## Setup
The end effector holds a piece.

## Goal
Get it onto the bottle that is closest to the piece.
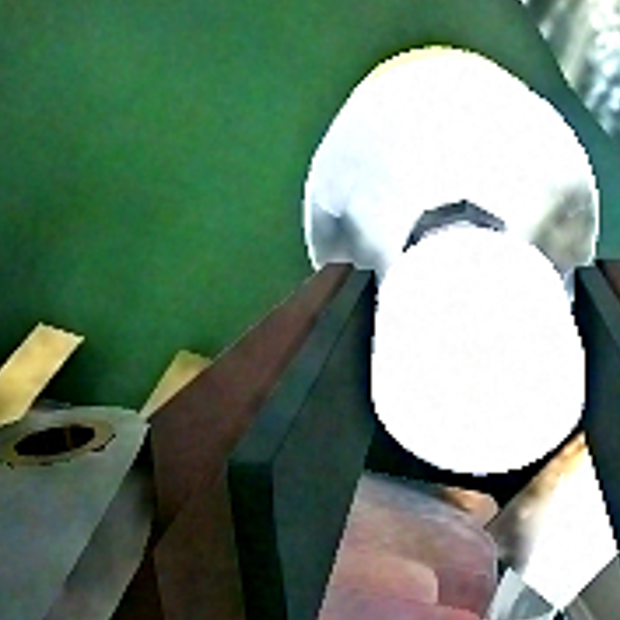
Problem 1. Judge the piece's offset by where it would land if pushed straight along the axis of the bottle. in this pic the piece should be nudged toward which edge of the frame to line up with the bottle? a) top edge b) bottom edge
b
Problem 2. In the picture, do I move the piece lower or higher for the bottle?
Move it lower in the picture.
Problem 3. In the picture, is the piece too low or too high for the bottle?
It's too high in the picture.
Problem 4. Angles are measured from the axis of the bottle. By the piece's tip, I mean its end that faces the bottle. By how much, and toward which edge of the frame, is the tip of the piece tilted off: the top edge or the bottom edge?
12.4° toward the top edge
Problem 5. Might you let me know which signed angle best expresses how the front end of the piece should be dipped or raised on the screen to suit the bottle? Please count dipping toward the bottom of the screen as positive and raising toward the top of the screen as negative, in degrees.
+12.4°
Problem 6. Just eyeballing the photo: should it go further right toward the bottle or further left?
It should go further left.
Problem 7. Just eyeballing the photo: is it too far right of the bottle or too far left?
It's too far right.
